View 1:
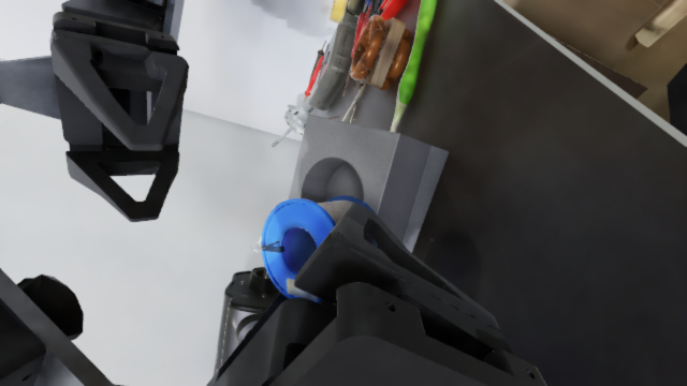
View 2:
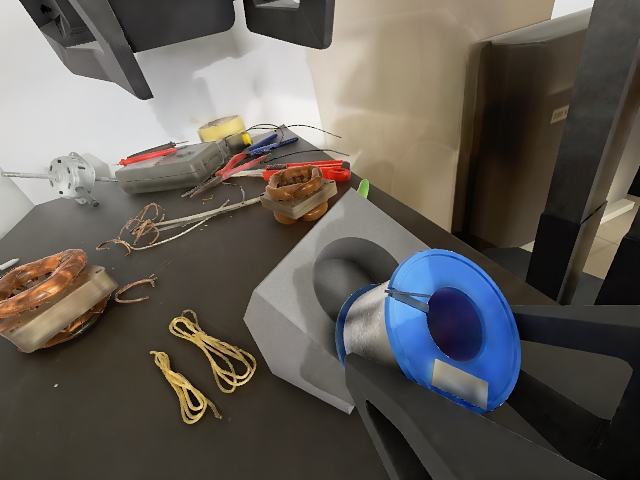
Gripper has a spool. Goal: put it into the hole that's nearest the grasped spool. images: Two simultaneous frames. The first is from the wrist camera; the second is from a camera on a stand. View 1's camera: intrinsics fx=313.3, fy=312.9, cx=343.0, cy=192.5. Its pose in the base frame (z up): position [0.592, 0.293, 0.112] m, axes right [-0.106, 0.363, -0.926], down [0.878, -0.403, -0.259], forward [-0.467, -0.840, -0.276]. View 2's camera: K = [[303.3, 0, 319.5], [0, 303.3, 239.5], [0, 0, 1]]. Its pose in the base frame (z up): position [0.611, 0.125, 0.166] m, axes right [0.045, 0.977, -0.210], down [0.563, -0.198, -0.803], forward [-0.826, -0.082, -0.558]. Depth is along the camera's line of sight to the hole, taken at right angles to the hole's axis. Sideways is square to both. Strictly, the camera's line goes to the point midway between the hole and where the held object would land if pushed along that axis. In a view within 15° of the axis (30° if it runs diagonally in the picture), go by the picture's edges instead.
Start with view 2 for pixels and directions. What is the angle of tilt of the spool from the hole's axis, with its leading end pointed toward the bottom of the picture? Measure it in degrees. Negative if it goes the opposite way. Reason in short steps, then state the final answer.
Leading end at [386, 339]
30 mm back along its center line: [433, 328]
If it were straight, that would be at [429, 320]
The difference has a component of 9.3 px toward the bottom of the picture
At about 3.19 px/mm, that's 9.3 / 3.19 = 2.9 mm
Its rear end leans asin(2.9 / 30) = 6° that way, so its leading end points toward the top of the picture
=> -6
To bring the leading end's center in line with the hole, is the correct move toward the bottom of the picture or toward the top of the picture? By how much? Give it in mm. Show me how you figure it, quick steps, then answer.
Leading end at [386, 339], hole at [362, 282]
Gap along the axis ≈ 2.9 mm
Pushed straight in, it lands at [383, 340]
Its miss has a component of 59.6 px toward the bottom of the picture
Scale that way ≈ 2.32 px/mm
Offset = 59.6 / 2.32 = 25.7 mm
=> up, 25.7 mm
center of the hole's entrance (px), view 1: [329, 197]
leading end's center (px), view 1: [346, 236]
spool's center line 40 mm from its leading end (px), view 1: [300, 250]
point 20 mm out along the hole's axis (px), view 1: [307, 196]
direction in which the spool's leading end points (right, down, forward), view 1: [0.55, -0.05, 0.83]
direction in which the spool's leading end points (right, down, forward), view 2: [-0.34, 0.40, 0.85]
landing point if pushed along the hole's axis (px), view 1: [349, 236]
